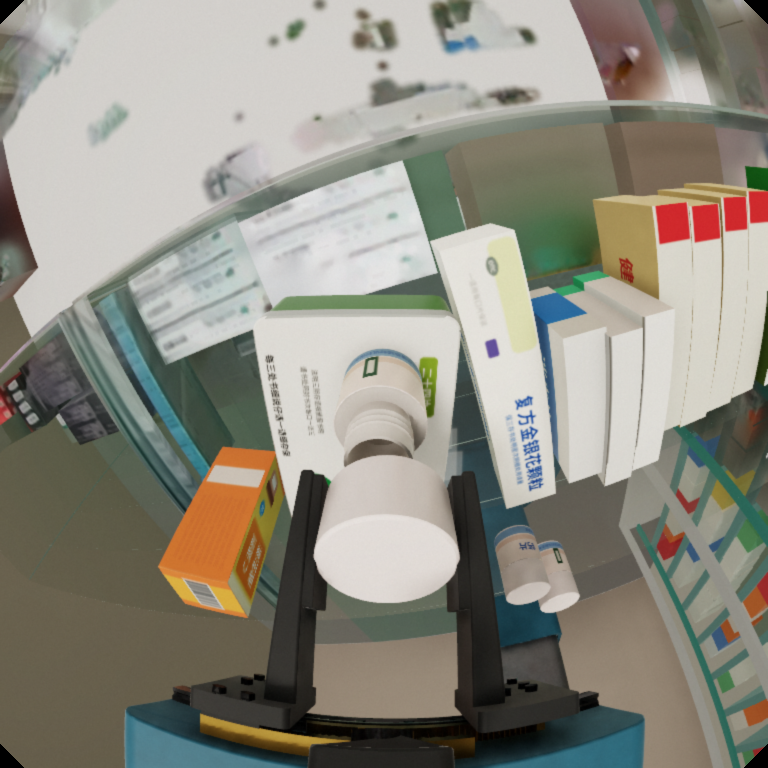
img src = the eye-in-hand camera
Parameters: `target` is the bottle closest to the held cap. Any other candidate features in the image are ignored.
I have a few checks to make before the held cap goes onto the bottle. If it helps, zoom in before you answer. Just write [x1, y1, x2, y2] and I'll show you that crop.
[250, 360, 510, 620]
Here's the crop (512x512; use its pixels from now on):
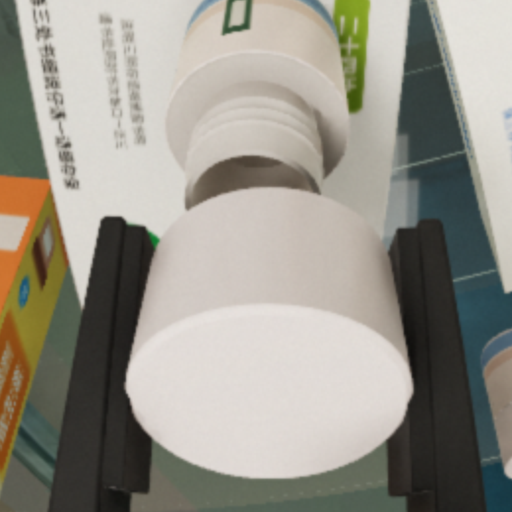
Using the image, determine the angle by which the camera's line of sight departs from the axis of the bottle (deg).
41
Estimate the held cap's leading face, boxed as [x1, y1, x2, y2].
[151, 185, 391, 362]
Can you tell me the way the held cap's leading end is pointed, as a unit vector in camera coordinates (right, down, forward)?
[0.02, -0.40, 0.92]
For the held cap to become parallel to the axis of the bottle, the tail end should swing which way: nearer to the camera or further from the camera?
further
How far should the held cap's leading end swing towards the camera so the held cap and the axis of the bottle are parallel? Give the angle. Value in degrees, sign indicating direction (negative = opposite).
5
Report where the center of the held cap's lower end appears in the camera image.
(271, 283)
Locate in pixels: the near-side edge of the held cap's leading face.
(276, 186)
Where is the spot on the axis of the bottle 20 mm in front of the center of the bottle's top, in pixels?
(248, 282)
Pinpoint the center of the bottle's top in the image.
(252, 204)
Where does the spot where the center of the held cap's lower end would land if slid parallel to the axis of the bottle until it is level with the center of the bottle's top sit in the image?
(272, 205)
